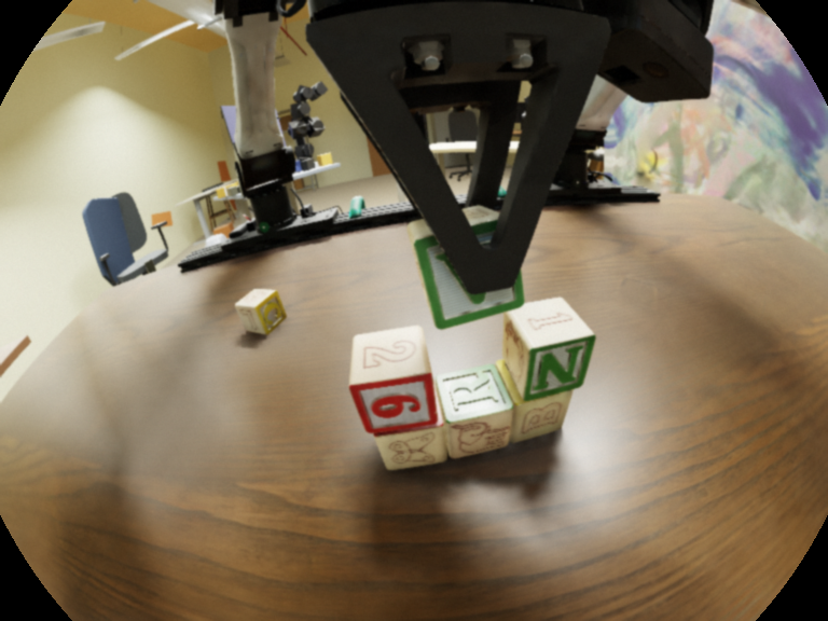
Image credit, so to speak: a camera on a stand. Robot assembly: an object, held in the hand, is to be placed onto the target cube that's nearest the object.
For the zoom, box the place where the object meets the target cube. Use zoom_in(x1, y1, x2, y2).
zoom_in(370, 230, 590, 450)
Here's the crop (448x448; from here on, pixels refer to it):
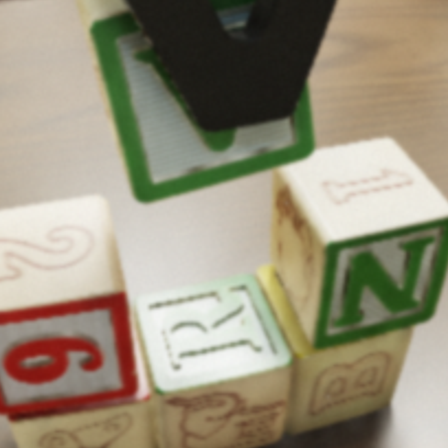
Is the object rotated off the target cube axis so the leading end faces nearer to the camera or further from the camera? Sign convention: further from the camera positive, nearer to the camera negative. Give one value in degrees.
-6
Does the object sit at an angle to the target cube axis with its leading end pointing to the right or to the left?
Right
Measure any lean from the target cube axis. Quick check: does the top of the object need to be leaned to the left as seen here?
No.
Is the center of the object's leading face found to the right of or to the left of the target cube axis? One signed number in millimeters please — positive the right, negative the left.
0
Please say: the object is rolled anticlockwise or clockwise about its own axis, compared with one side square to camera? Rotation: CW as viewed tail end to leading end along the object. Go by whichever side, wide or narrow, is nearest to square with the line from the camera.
Anticlockwise
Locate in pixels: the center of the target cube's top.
(209,327)
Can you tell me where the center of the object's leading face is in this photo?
(205,145)
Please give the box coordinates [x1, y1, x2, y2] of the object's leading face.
[113, 96, 317, 208]
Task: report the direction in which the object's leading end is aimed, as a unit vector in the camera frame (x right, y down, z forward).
[0.25, 0.87, 0.42]
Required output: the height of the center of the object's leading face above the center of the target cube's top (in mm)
47
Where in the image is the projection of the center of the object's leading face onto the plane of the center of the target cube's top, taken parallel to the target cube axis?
(210,328)
